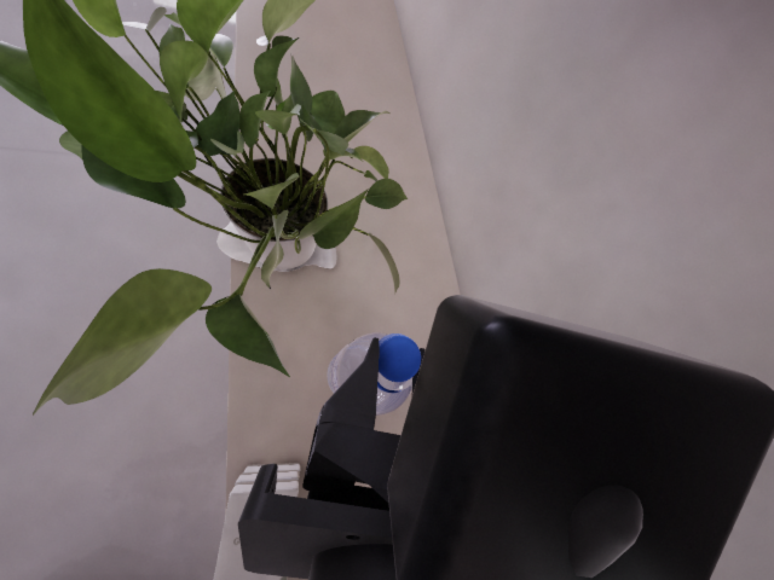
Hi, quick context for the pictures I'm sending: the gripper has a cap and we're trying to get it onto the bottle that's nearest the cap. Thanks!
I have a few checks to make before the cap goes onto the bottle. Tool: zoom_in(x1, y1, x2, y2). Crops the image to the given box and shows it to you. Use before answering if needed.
zoom_in(310, 310, 440, 440)
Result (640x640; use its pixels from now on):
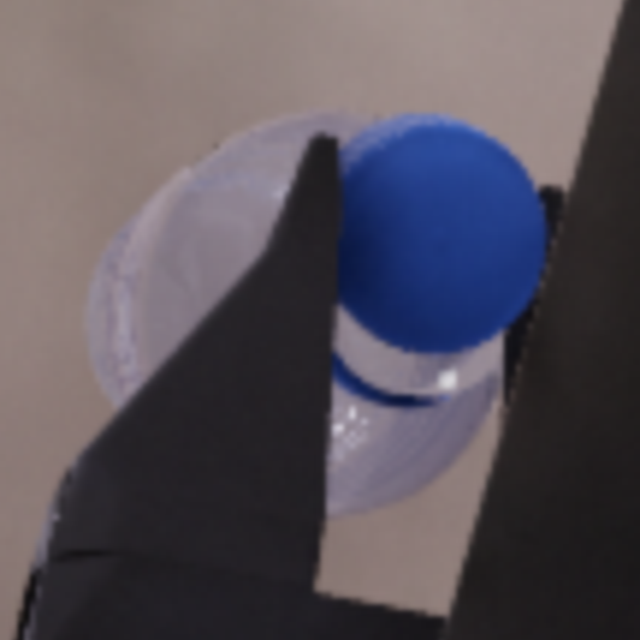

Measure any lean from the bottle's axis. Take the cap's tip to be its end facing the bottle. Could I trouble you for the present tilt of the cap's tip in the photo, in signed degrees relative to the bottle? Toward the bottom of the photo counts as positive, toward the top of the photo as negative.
-10.4°

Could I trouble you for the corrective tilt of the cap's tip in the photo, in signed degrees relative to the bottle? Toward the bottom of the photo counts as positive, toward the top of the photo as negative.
+10.4°

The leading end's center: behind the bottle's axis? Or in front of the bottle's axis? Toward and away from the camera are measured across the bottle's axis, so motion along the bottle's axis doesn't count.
In front

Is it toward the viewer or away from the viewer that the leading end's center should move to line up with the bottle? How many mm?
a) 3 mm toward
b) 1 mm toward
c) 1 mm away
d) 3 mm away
d
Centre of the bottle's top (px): [431, 296]
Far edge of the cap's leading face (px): [526, 213]
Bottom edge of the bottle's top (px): [446, 396]
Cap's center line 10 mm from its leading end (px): [435, 236]
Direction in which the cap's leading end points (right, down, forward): [-0.16, 0.11, 0.98]
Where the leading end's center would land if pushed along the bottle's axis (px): [404, 229]
